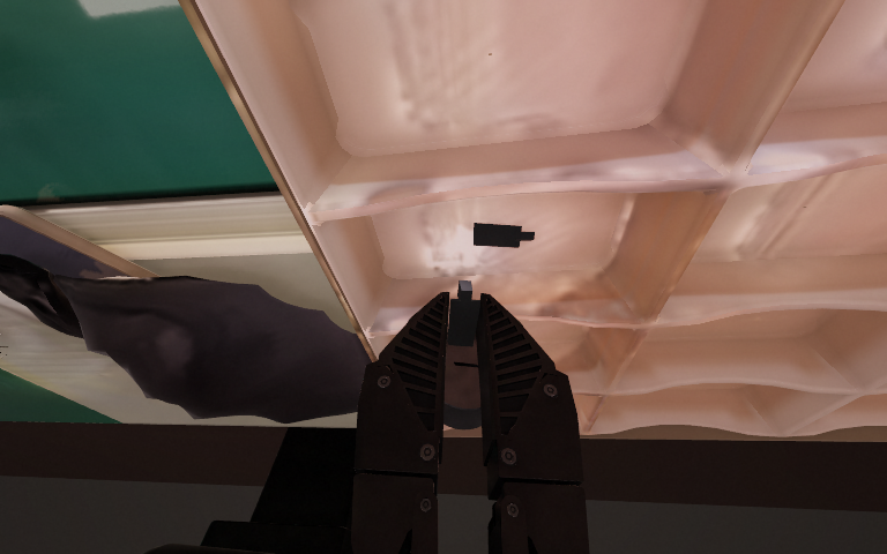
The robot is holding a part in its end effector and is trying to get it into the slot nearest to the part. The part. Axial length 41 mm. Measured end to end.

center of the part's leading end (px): [460, 346]
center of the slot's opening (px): [466, 364]
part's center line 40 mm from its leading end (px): [466, 284]
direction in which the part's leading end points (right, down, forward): [-0.05, 0.84, 0.53]
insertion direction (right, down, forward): [-0.04, 0.72, 0.69]
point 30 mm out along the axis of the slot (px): [471, 335]
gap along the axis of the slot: 24.4 mm
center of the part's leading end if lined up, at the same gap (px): [470, 341]
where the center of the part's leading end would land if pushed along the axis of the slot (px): [456, 369]
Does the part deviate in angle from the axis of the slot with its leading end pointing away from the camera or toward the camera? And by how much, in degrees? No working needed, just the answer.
toward, 11°
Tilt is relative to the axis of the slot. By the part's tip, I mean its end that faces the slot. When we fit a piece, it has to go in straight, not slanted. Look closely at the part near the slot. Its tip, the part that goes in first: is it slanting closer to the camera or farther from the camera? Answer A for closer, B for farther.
A
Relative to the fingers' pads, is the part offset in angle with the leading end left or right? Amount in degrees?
left, 1°
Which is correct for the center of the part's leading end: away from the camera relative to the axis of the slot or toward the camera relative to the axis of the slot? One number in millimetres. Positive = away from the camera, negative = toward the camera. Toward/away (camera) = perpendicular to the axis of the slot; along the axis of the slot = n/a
-4.1
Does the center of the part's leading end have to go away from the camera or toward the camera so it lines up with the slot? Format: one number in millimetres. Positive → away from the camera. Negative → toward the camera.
4.1
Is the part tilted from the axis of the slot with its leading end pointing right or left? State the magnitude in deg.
right, 1°
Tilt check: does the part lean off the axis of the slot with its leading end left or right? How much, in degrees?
right, 1°
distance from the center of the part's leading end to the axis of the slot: 6.5 mm
